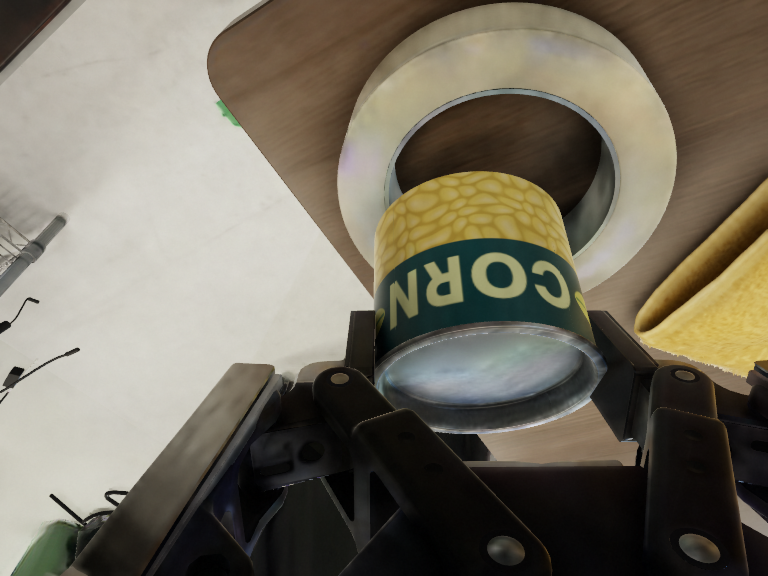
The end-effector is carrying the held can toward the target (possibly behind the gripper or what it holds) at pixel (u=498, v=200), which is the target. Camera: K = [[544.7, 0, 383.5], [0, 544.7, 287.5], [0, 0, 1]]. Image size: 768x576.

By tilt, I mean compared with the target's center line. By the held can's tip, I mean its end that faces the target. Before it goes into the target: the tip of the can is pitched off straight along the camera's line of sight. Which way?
Toward the lens

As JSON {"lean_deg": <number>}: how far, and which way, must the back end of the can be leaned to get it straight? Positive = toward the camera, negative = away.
{"lean_deg": 12}

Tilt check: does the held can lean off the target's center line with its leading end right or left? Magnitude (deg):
left, 4°

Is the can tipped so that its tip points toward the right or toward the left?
Its tip points toward the left.

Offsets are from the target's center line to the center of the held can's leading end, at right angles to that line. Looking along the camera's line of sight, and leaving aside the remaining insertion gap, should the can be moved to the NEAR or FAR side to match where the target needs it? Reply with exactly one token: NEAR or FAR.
NEAR

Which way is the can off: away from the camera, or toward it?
away
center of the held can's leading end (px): (466, 240)
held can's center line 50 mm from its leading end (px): (482, 370)
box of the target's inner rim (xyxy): [388, 93, 615, 281]
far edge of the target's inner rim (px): (500, 282)
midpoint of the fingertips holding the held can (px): (473, 330)
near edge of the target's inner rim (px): (494, 92)
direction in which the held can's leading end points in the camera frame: [0.00, -0.80, 0.59]
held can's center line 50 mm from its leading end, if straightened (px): (468, 351)
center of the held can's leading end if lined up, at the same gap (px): (500, 221)
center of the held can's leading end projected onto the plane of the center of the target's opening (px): (466, 219)
